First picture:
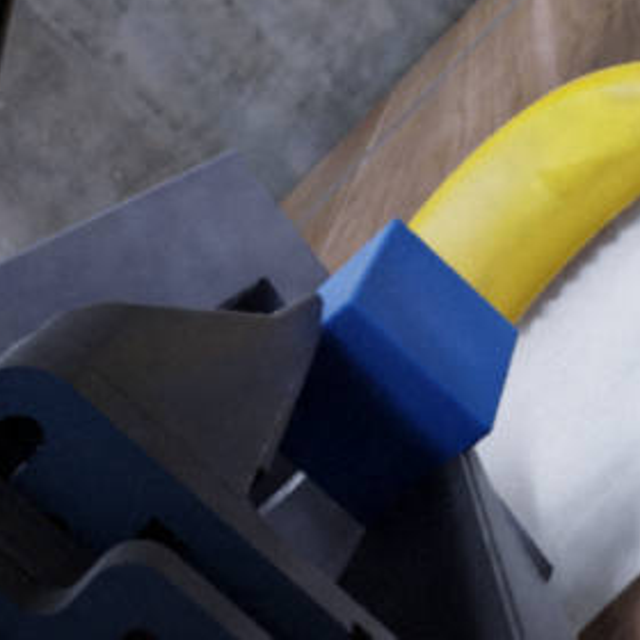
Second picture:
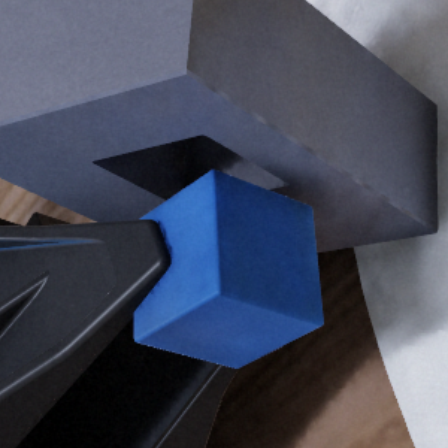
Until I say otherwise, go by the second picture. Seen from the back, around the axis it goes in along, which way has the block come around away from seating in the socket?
Counterclockwise
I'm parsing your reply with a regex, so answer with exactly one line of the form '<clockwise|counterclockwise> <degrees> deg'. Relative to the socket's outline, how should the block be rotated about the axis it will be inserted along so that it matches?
clockwise 14 deg
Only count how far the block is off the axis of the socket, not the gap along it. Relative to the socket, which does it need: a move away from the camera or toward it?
toward
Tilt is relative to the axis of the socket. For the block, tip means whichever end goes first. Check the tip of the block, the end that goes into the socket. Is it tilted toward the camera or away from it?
Away from it
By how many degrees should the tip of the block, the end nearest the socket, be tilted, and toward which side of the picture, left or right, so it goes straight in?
6° to the right
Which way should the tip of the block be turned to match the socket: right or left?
Right
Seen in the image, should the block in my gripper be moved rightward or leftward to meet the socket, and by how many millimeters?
Leftward, 7 mm
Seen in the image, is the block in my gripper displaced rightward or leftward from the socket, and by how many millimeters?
Rightward, 7 mm
